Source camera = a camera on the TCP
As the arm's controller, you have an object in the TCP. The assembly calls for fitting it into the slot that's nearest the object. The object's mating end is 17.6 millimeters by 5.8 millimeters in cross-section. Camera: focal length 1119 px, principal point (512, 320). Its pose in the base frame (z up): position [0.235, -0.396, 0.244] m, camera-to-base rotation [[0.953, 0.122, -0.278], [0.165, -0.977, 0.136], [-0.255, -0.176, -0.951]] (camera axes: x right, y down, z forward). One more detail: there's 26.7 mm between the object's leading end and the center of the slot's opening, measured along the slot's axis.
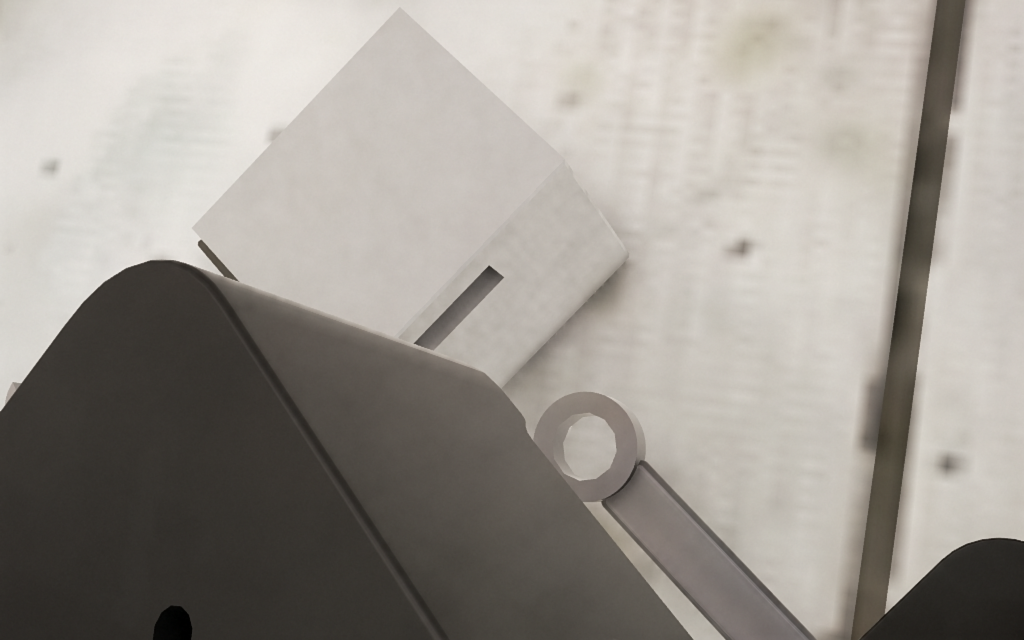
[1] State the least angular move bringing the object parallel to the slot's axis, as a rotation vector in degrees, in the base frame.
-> [2, 2, 0]
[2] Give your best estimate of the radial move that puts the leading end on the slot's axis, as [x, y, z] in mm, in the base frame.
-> [-0.9, -1.3, -7.1]
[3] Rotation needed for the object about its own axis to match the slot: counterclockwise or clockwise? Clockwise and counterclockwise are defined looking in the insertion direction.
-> clockwise
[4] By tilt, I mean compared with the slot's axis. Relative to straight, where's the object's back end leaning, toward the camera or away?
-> It's leaning toward the camera.
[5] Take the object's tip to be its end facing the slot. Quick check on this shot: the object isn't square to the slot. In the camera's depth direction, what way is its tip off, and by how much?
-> Away from the camera, 2.6°
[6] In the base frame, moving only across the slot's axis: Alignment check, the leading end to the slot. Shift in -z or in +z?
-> -z
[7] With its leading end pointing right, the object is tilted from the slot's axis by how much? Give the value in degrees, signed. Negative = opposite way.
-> +0.3
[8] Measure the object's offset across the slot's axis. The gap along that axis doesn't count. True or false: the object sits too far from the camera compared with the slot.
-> False
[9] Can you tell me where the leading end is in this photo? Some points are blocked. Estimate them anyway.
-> (553, 409)
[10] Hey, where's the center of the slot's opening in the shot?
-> (454, 315)
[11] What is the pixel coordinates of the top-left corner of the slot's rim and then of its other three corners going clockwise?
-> (489, 265), (504, 277), (421, 363), (402, 355)
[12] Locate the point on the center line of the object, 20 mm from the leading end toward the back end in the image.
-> (637, 496)
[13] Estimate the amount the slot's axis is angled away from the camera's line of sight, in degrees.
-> 70.0
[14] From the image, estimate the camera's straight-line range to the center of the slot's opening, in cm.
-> 20.1 cm
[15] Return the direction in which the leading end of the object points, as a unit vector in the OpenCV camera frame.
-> [-0.66, -0.67, 0.35]
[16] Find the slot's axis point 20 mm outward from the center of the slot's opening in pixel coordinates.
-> (529, 393)
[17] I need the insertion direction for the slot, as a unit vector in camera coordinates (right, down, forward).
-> [-0.67, -0.68, 0.30]
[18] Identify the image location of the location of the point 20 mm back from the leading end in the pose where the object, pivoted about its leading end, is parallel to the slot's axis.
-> (638, 496)
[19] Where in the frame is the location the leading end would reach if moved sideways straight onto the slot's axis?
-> (556, 420)
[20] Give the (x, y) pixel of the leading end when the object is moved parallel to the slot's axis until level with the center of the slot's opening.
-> (448, 301)
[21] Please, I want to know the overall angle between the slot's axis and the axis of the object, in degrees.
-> 2.7
